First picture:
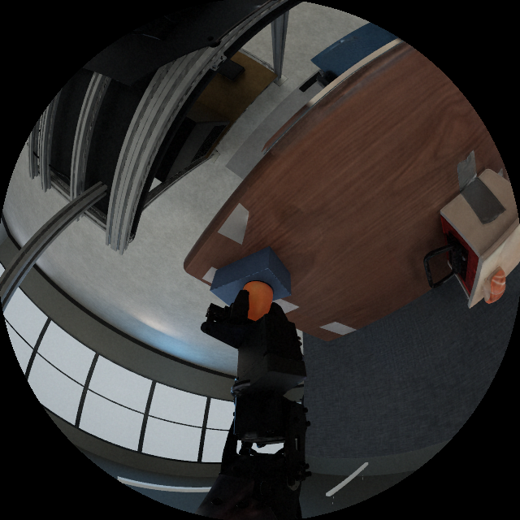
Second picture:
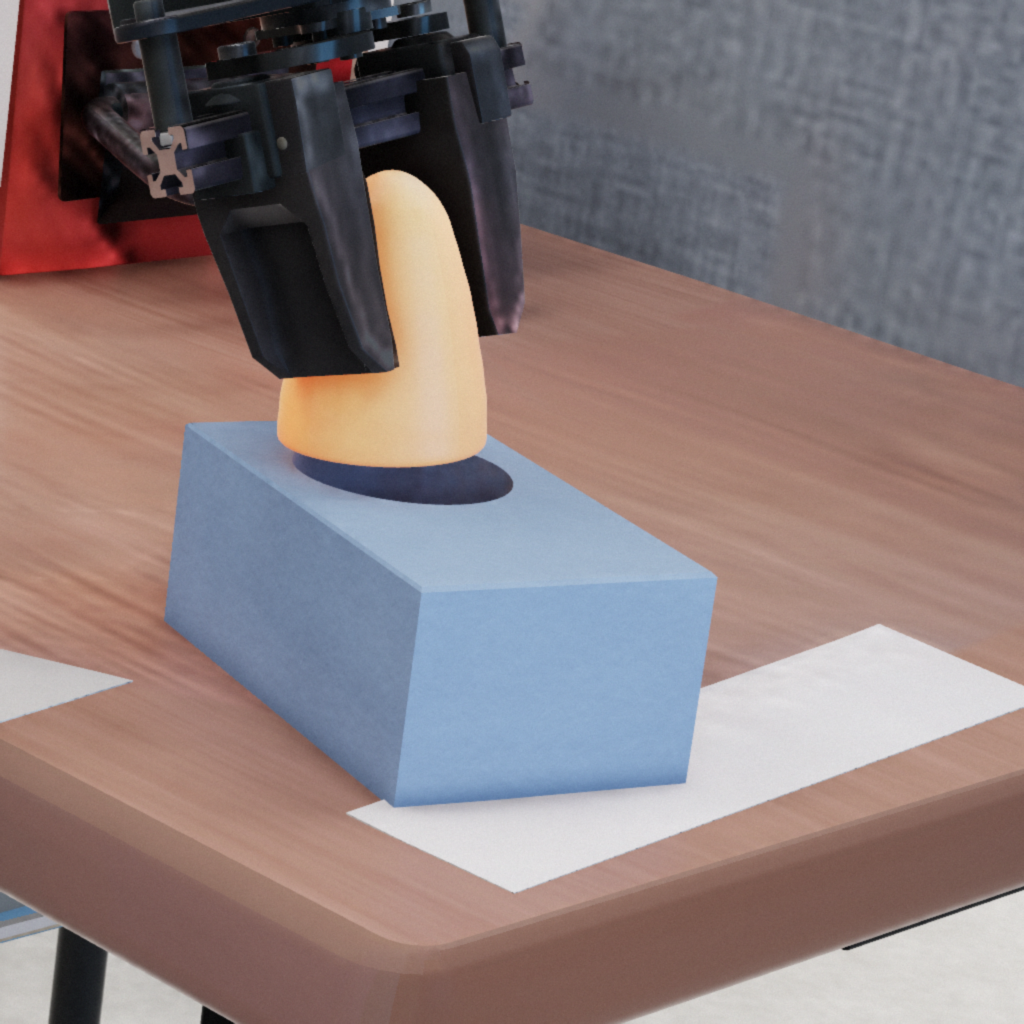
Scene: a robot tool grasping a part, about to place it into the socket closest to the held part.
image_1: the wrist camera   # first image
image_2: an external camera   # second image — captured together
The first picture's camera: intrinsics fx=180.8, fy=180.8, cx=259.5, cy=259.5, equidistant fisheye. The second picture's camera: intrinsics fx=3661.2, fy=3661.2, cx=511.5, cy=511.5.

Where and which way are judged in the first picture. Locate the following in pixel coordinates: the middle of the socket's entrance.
(258,290)
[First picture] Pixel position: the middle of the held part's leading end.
(257,291)
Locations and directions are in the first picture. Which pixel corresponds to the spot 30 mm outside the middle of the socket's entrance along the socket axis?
(256,311)
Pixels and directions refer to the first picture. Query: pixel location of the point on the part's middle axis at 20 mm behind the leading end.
(256,304)
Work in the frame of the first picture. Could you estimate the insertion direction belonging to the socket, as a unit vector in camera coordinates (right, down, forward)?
[0.08, -0.68, 0.73]
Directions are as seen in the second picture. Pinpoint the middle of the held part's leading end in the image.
(381,441)
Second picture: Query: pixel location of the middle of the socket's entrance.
(402,470)
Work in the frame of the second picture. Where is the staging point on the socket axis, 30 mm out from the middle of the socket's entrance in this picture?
(424,303)
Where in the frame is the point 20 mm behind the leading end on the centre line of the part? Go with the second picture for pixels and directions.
(385,329)
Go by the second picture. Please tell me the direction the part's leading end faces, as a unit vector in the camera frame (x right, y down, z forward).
[-0.04, 0.96, 0.29]
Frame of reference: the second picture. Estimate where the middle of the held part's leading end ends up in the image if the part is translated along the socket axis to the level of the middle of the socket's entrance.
(378,467)
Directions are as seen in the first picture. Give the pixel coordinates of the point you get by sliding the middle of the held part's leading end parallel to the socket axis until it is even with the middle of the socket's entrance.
(258,288)
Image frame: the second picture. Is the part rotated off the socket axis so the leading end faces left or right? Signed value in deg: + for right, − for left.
5
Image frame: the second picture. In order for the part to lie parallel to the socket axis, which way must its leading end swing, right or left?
left
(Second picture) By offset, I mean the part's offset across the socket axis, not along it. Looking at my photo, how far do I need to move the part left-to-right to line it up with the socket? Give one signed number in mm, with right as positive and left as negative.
+4.3 mm
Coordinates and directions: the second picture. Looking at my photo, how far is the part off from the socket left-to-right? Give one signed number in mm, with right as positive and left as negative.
-4.3 mm
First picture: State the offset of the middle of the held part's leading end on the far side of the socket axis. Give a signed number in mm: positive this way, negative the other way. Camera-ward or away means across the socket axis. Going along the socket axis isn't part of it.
-4.2
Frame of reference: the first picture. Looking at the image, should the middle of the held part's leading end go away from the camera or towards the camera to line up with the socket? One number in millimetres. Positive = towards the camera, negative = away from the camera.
-4.2
